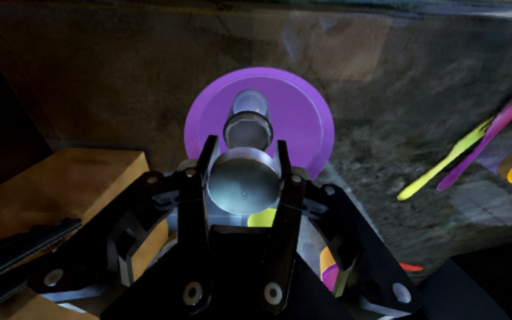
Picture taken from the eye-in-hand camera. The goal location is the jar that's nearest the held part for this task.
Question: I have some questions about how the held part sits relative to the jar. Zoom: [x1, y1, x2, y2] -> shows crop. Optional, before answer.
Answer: [170, 60, 330, 220]
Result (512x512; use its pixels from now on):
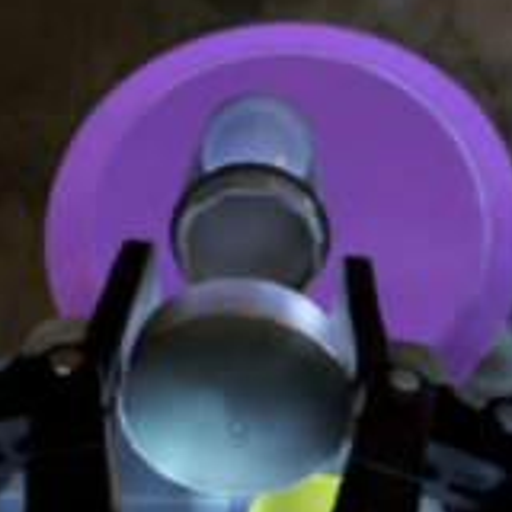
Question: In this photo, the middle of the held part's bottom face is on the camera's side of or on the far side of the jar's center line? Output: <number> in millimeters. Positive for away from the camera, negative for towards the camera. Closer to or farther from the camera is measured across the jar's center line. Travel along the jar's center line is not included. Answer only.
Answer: 6
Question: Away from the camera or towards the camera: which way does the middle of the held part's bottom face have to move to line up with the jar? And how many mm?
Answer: Towards, 6 mm
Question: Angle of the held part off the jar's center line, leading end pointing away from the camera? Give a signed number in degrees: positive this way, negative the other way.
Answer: 3
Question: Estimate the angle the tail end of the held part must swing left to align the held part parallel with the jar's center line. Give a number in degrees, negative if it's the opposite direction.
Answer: 0
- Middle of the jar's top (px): (249, 258)
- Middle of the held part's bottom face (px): (239, 374)
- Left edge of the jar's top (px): (175, 252)
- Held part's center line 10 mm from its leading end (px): (237, 405)
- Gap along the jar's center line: 40 mm
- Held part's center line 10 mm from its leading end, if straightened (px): (237, 407)
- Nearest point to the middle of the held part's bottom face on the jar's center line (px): (243, 352)
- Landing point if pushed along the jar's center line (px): (246, 277)
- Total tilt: 3°
